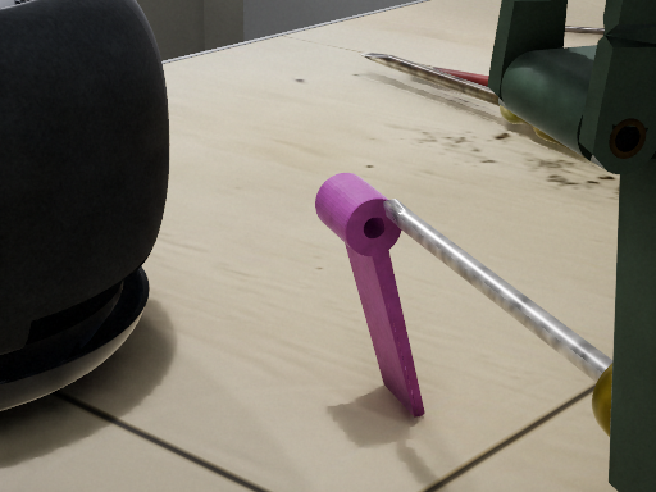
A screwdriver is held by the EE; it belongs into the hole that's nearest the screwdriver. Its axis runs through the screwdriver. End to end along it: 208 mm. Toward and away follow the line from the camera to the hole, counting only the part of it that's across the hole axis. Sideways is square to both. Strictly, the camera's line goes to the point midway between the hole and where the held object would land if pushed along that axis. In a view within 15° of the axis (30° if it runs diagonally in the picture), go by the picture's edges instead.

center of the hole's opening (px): (374, 227)
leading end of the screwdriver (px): (385, 202)
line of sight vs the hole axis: 30.2 degrees
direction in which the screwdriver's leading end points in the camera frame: [-0.36, -0.33, 0.87]
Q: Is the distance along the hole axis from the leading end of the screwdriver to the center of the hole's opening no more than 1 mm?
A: yes
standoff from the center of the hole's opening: 0.6 mm
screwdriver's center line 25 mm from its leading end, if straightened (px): (423, 232)
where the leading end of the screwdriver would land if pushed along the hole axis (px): (384, 201)
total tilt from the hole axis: 0.4 degrees
